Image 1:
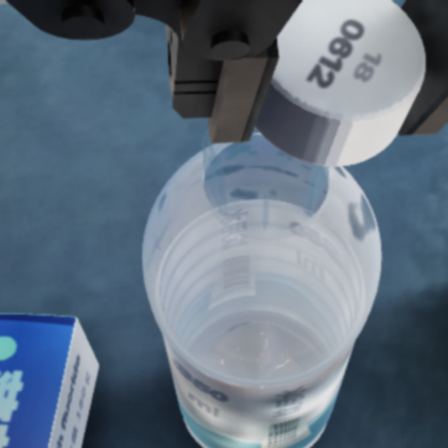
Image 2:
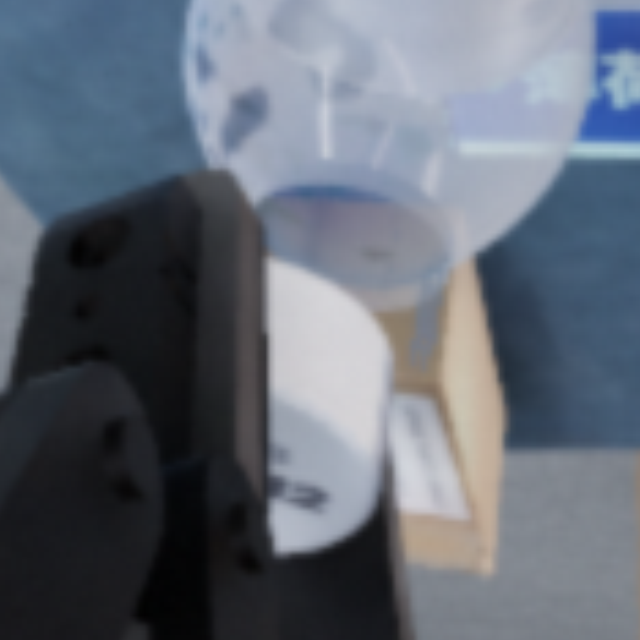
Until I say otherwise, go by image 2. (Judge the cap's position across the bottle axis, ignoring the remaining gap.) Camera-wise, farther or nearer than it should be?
Nearer
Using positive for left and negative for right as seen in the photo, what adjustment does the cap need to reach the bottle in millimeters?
-7.8 mm
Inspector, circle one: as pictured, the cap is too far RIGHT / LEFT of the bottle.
Left
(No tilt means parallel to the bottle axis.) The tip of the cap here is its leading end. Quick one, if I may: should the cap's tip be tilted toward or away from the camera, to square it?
Toward
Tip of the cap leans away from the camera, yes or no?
Yes
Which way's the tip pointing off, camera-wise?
Away from the camera.
